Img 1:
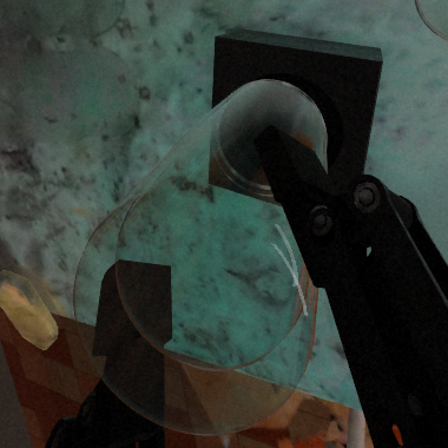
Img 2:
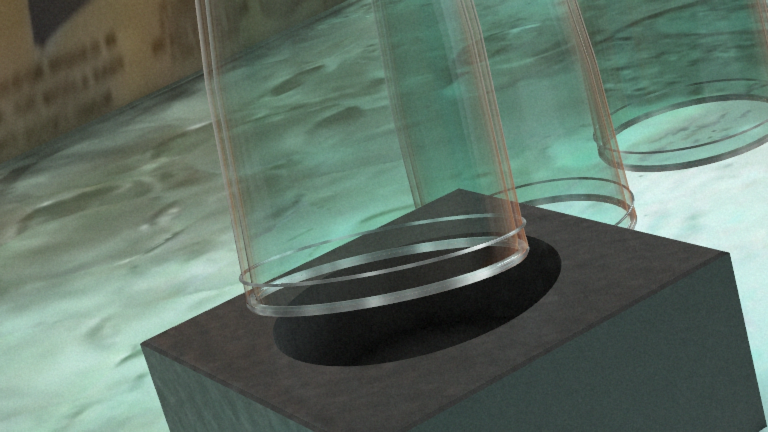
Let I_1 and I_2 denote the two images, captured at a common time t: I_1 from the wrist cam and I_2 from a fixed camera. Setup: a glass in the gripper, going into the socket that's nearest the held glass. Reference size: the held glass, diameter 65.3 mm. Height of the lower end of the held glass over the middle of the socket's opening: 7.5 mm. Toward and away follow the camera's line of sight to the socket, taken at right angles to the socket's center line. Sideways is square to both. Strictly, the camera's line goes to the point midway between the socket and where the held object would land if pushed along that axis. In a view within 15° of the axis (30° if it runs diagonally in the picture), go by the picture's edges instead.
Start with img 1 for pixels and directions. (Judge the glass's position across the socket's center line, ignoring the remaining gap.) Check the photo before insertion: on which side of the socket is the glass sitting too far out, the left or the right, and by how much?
The left, 5.1 mm
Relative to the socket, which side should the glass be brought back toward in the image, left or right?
Right
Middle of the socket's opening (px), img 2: (415, 294)
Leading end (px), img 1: (269, 134)
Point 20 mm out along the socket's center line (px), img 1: (273, 144)
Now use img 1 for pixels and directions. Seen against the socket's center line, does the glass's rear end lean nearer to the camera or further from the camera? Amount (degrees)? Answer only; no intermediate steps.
Nearer, 12 degrees
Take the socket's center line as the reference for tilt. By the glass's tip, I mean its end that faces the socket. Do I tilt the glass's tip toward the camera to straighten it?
Yes.
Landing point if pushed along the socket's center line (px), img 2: (396, 308)
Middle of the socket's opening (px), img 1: (284, 128)
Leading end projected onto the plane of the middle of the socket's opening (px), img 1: (273, 129)
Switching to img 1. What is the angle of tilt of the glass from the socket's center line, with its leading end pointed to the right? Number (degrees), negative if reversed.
-5
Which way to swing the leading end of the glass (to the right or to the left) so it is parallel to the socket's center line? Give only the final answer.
Right
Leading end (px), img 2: (388, 278)
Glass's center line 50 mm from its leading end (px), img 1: (250, 176)
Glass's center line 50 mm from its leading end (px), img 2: (343, 59)
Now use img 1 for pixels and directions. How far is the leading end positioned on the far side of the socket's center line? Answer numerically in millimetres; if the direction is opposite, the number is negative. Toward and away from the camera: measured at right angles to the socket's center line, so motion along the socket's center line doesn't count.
4.8
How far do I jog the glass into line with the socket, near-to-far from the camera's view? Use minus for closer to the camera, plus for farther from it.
-4.8 mm
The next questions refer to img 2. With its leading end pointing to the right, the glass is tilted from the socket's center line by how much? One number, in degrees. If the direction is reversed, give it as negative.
-4
